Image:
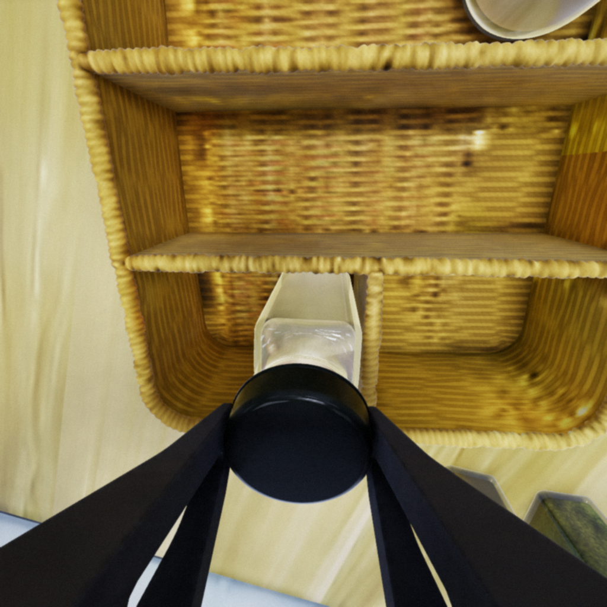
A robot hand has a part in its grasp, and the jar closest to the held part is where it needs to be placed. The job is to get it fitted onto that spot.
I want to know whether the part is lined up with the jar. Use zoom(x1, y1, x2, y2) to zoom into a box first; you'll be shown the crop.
zoom(220, 310, 430, 520)
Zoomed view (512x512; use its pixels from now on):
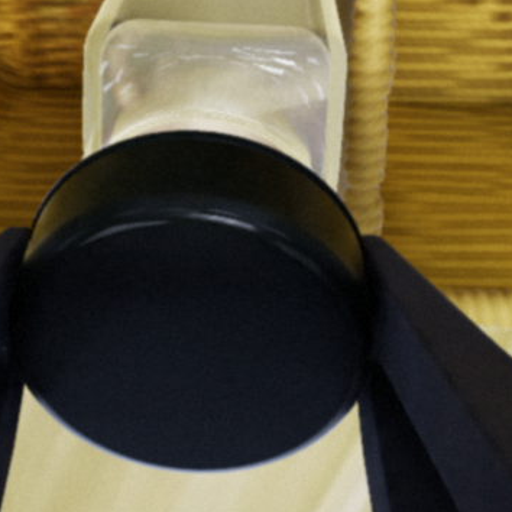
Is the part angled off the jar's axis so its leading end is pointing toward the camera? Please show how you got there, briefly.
Leading end at [196, 270]
10 mm back along its center line: [189, 331]
If it were straight, that would be at [189, 326]
The difference has a component of 4.9 px away from the camera
At about 6.75 px/mm, that's 4.9 / 6.75 = 0.7 mm
Its tail end leans asin(0.7 / 10) = 4° that way, so its leading end points toward the camera
Answer: yes
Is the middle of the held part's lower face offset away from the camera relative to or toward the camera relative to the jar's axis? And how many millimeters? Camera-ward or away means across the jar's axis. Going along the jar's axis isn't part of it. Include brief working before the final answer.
Leading end at [196, 270], jar at [202, 223]
Gap along the axis ≈ 9.6 mm
Pushed straight on, it lands at [201, 224]
Its miss has a component of 1.4 px away from the camera
Scale that way ≈ 6.0 px/mm
Offset = 1.4 / 6.0 = 0.2 mm
Answer: 0.2 mm away
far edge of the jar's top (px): [190, 330]
